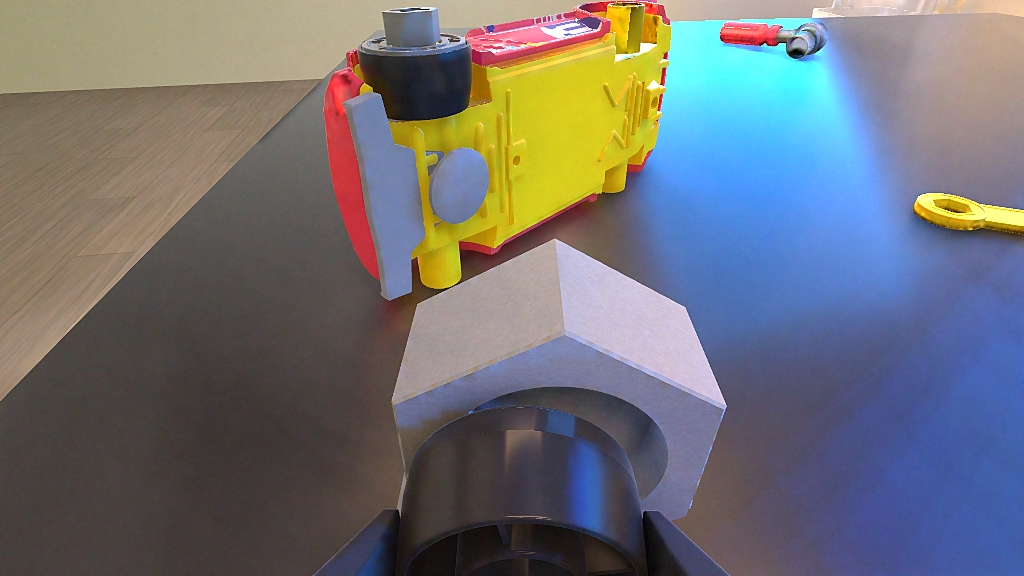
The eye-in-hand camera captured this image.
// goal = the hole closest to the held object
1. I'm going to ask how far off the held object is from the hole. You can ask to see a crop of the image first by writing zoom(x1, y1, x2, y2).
zoom(280, 86, 770, 576)
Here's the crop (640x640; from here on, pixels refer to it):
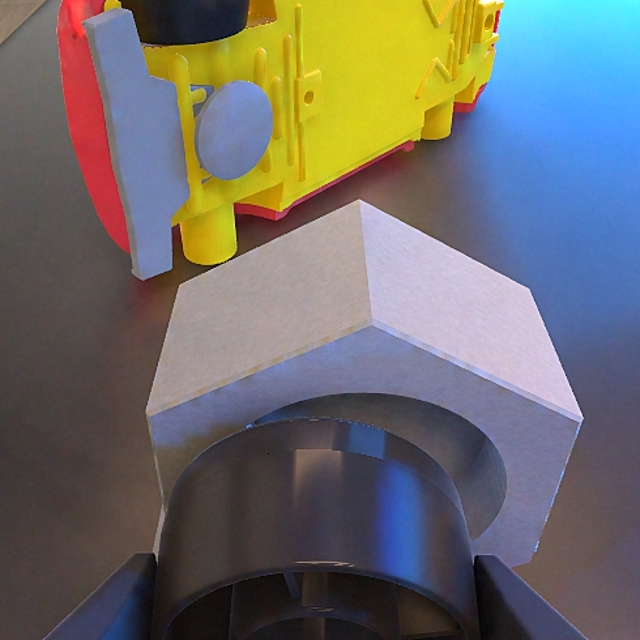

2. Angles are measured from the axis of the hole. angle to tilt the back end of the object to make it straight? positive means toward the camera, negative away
-3°

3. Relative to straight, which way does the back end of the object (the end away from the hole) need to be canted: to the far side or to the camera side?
Far side
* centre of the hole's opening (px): [357, 496]
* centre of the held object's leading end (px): [314, 518]
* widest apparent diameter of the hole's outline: 297 px
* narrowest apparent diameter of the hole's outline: 183 px
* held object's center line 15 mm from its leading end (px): [314, 608]
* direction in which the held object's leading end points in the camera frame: [0.01, -0.53, 0.85]
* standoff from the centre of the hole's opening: 4 mm
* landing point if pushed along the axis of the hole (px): [314, 496]
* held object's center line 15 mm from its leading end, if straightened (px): [314, 611]
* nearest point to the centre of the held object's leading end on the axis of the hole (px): [358, 518]
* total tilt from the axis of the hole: 3°
